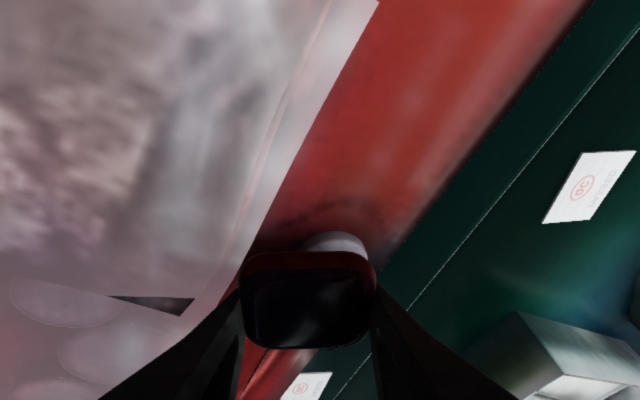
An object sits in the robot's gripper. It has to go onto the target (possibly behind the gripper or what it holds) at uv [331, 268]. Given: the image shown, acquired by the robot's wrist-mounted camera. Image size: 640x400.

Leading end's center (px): [307, 288]
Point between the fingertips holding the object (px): [307, 299]
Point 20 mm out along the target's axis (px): [343, 312]
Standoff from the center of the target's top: 12.2 mm
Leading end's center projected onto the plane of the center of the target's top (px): [302, 262]

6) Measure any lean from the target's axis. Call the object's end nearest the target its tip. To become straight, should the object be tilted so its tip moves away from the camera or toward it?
It should be tilted so its tip moves toward the camera.

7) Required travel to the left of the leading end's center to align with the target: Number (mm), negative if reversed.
-10.4

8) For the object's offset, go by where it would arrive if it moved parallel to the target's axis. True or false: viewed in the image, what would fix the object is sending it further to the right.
True

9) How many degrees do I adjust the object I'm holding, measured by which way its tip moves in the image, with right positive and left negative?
-7°

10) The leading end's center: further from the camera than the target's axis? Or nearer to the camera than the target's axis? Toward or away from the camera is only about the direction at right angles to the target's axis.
Nearer

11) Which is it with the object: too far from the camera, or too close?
Too close to the camera, 7.1 mm.

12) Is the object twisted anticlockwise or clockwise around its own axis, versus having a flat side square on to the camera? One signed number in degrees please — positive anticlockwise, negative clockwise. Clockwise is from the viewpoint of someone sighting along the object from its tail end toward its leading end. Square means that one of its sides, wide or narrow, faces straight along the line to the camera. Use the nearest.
0
